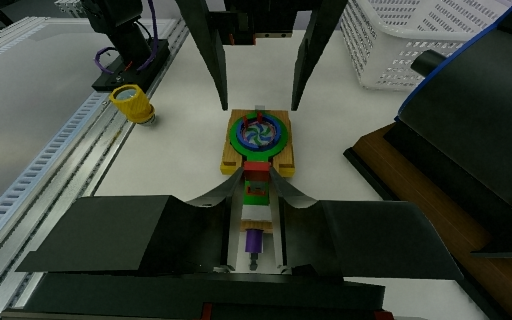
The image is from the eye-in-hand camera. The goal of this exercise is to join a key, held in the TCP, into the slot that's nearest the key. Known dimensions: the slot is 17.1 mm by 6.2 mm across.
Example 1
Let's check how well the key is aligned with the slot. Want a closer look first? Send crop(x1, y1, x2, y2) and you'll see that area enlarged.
crop(200, 140, 300, 240)
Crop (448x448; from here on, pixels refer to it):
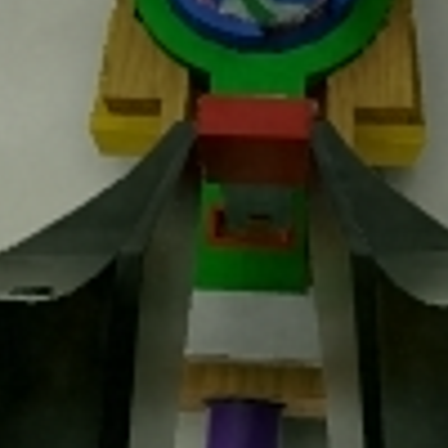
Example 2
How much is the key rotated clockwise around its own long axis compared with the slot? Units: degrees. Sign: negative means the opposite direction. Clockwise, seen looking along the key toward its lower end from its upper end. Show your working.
Across its lower end, its midline runs from (230, 224) to (288, 226)
Matched to the slot, that would run from (230, 224) to (288, 226)
So it's rolled about 0°
Answer: 0
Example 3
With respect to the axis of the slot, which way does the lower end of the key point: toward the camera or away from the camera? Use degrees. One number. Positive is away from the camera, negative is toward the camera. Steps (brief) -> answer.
Lower end at (259, 225)
50 mm back along its center line: (254, 120)
If it were straight, that would be at (260, 133)
The difference has a component of 12.6 px away from the camera
At about 4.61 px/mm, that's 12.6 / 4.61 = 2.7 mm
Its upper end leans asin(2.7 / 50) = 3° that way, so its lower end points toward the camera
Answer: -3
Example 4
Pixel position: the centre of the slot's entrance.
(251, 225)
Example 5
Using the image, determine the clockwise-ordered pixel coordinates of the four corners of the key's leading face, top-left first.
(231, 218), (288, 220), (288, 232), (230, 230)
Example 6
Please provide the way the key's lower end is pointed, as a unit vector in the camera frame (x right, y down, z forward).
[0.03, 0.56, 0.83]
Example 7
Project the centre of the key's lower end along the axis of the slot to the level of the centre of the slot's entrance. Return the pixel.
(259, 233)
